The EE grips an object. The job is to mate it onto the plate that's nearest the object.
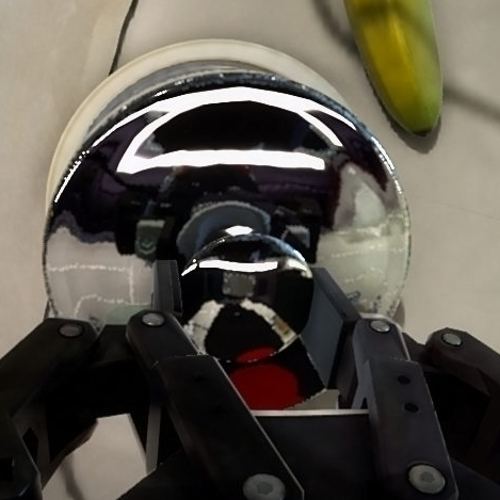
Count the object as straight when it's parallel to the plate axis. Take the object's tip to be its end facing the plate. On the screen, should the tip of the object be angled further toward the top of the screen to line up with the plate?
No

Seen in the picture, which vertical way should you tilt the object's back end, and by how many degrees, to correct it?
Up, 21°

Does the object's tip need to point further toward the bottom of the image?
Yes

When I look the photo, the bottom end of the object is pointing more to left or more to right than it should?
left

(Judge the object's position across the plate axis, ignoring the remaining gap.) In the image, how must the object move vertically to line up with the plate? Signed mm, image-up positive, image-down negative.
+21.0 mm

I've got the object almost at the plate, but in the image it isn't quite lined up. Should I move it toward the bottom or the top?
top

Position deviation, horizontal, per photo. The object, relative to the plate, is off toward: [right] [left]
Right

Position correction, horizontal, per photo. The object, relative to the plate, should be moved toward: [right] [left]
Left

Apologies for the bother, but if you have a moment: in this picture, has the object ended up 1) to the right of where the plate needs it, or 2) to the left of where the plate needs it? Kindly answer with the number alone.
1
